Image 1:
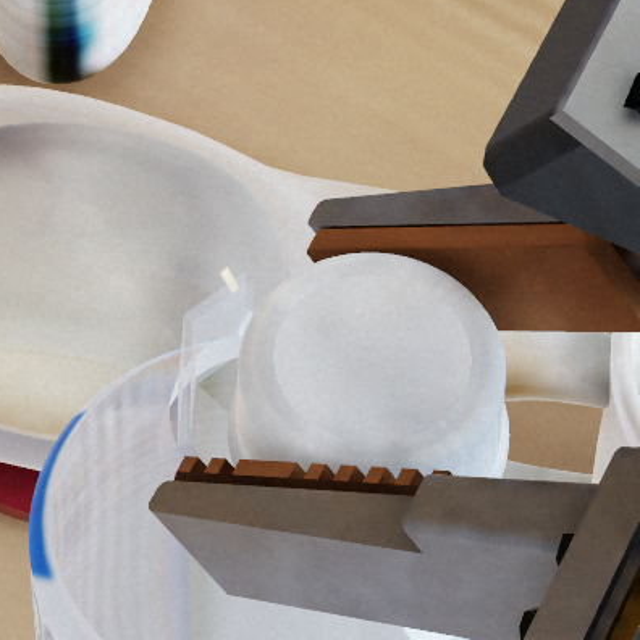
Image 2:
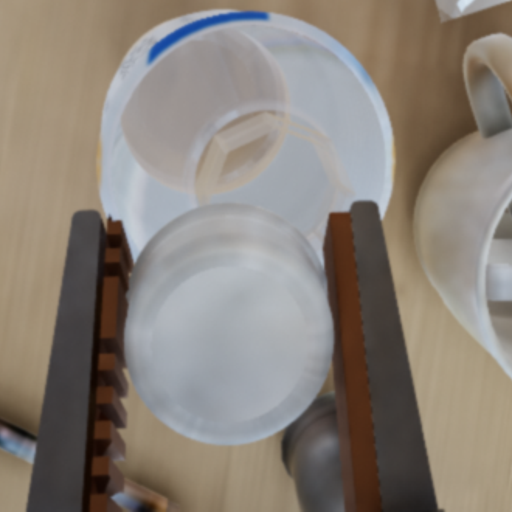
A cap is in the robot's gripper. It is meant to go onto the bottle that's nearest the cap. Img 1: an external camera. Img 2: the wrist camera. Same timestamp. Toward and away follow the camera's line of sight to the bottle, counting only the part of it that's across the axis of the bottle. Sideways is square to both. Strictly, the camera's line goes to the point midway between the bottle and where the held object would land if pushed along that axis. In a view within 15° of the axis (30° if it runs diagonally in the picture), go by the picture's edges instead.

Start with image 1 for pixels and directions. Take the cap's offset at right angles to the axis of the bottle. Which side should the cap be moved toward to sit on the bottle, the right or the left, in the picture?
left
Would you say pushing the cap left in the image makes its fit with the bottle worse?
No
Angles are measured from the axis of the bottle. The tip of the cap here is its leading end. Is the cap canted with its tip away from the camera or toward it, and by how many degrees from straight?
Tip away from the camera, 4.7°
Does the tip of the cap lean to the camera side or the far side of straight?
It leans to the far side, by 4.7°.
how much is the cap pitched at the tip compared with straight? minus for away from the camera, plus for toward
-4.7°
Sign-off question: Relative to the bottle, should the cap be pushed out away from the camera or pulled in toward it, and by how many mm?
Out away from the camera, 13.3 mm
